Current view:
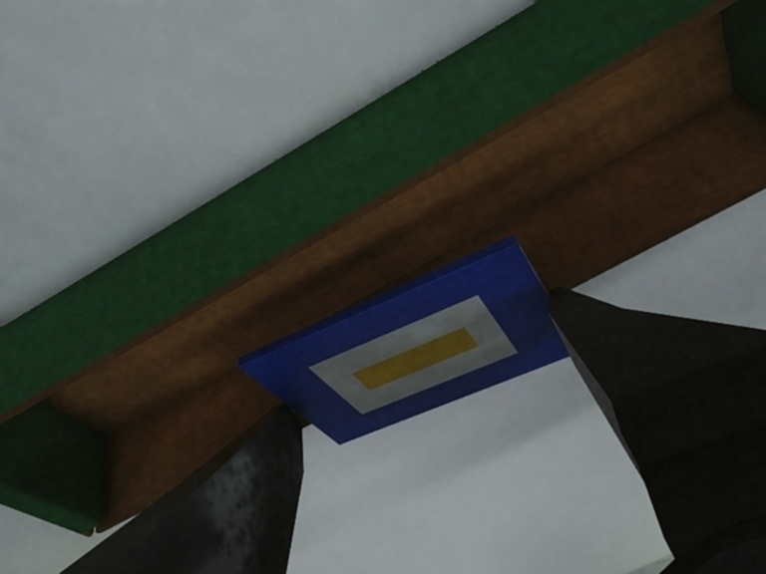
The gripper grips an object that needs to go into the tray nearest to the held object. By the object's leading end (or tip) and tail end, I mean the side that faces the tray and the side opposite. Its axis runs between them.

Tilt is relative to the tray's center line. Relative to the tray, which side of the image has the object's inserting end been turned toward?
Right
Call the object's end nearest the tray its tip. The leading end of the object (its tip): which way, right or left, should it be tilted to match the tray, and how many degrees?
Left, 7°
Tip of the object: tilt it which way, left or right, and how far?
7° to the left
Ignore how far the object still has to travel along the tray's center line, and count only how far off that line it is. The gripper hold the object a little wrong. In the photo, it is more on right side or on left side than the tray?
Right side
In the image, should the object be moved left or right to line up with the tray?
Left
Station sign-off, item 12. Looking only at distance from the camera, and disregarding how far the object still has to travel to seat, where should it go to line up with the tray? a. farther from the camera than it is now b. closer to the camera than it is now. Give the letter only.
b
